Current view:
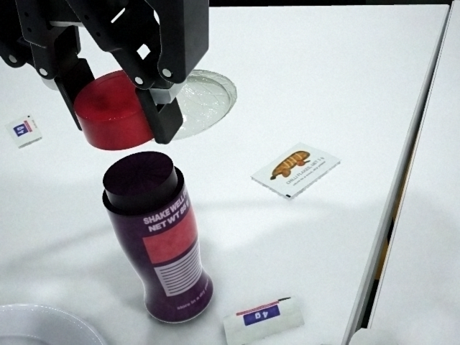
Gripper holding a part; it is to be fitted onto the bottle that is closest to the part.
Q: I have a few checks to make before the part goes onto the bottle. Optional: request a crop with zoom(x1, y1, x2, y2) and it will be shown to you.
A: zoom(80, 60, 240, 220)
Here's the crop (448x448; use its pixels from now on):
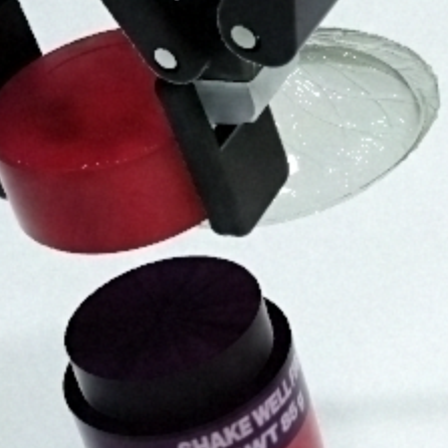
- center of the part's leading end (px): [136, 176]
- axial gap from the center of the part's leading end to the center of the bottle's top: 32.7 mm
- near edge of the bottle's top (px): [181, 372]

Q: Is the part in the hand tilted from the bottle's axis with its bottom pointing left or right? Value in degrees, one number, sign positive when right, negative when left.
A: +1
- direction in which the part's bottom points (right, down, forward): [0.19, 0.75, 0.63]

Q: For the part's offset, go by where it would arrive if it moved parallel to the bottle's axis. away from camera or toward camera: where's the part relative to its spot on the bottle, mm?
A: away from camera, 1.4 mm

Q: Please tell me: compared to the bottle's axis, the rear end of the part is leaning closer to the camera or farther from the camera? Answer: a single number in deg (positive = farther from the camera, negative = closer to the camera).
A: -3

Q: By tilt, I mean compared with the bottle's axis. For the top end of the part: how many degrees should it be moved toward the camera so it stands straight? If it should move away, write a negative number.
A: -3°
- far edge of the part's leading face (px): [114, 115]
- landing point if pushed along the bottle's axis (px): [179, 306]
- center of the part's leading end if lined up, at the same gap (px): [118, 185]
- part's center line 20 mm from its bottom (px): [105, 92]
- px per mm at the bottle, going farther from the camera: 2.7
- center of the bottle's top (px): [162, 315]
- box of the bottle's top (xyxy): [66, 255, 260, 381]
